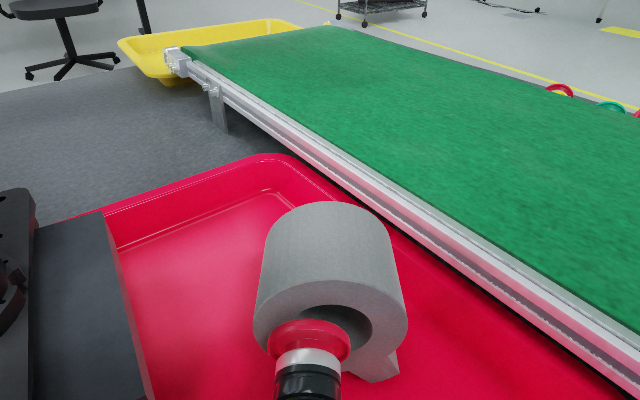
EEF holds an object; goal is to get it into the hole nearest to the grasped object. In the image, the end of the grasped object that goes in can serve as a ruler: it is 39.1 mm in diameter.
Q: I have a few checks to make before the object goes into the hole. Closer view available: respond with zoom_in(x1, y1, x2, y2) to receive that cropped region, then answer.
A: zoom_in(160, 180, 380, 400)
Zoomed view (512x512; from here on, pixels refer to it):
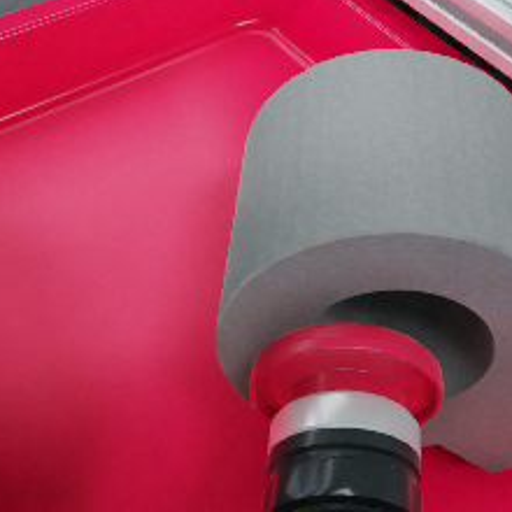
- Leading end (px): [347, 362]
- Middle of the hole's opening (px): [395, 353]
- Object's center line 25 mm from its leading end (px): [343, 485]
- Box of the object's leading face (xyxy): [263, 315, 432, 403]
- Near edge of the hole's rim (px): [397, 289]
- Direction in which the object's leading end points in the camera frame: [0.01, -0.66, 0.75]
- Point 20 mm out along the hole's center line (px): [398, 445]
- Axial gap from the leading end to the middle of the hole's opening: 0.9 mm
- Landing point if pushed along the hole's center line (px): [347, 358]
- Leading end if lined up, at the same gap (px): [396, 356]
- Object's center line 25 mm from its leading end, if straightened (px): [345, 480]
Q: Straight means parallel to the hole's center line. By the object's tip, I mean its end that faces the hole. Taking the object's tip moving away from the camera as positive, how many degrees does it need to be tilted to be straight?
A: 5°
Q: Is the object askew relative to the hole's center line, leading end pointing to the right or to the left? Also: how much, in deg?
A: Right, 1°
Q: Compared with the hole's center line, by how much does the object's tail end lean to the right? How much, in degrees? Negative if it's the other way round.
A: -1
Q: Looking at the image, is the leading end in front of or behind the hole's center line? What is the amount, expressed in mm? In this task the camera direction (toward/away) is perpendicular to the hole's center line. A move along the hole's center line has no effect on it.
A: Behind, 1.7 mm
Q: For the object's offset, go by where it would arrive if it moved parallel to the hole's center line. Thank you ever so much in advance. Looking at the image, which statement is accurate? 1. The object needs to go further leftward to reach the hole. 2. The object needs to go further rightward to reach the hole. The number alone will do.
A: 2
